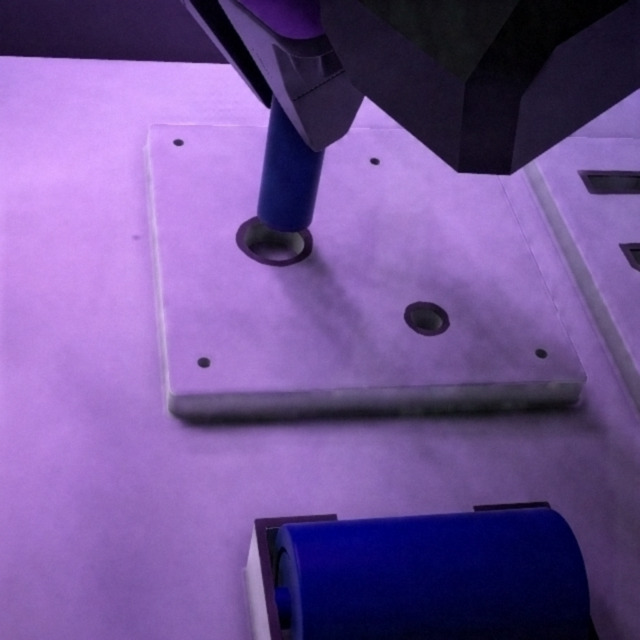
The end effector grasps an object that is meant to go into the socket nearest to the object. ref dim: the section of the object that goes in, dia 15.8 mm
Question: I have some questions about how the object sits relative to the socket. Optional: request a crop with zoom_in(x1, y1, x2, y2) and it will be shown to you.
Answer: zoom_in(140, 120, 370, 350)
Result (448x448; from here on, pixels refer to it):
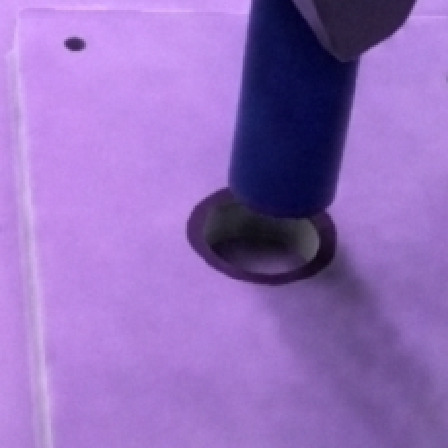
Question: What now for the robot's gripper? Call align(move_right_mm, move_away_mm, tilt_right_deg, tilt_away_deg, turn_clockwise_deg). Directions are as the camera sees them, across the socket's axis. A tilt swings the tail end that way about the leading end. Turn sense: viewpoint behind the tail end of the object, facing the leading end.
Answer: align(-1.7, -2.0, 0, -1, 0)
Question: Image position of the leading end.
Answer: (281, 186)
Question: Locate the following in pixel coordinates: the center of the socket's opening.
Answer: (262, 233)
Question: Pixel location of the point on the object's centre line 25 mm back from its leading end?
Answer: (305, 43)
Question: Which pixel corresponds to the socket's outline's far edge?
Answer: (268, 195)
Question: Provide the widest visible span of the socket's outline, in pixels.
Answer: 118 px
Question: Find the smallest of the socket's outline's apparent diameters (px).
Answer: 78 px
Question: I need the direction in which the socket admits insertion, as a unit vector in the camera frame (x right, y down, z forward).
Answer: [-0.14, 0.69, 0.71]
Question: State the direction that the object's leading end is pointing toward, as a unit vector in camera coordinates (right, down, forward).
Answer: [-0.15, 0.70, 0.70]
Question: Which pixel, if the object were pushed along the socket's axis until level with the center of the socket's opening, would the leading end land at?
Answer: (275, 226)
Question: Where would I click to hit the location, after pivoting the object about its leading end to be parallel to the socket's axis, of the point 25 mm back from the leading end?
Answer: (303, 44)
